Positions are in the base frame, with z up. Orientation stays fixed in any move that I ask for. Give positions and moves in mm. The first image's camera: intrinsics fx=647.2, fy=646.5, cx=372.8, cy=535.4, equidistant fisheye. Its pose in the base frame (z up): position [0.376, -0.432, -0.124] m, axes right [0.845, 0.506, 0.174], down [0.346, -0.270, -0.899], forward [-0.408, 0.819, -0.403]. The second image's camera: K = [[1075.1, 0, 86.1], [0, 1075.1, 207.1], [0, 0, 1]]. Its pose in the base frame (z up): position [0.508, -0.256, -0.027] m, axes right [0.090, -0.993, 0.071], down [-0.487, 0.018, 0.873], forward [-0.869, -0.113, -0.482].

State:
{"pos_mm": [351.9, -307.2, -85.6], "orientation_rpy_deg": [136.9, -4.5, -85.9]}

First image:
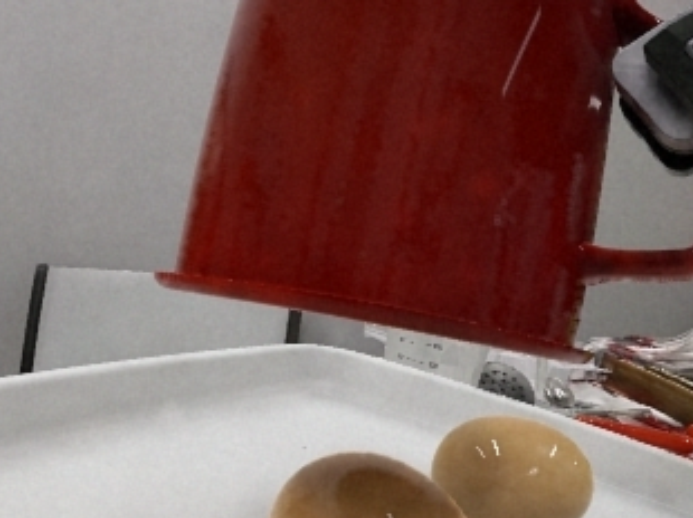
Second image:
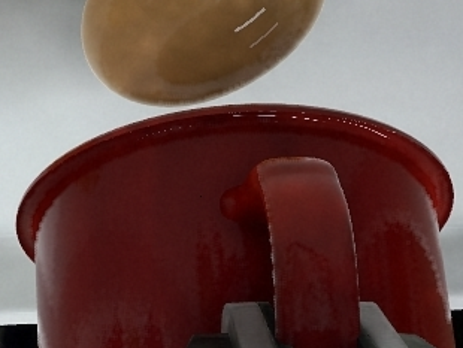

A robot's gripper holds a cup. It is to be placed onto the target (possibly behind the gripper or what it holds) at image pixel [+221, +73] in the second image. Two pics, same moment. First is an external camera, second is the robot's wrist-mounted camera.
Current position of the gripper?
[351.9, -307.2, -85.6]
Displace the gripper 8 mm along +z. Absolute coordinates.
[351.9, -307.2, -77.6]
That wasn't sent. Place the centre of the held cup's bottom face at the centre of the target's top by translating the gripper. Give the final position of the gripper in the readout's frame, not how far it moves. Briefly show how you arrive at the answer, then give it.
Now at [351.9, -307.2, -85.6]
Move by [9.9, -0.7, -29.9]
x: 351.9 + 9.9 = 361.8
y: -307.2 - 0.7 = -307.9
z: -85.6 - 29.9 = -115.5
=> [361.8, -307.9, -115.5]
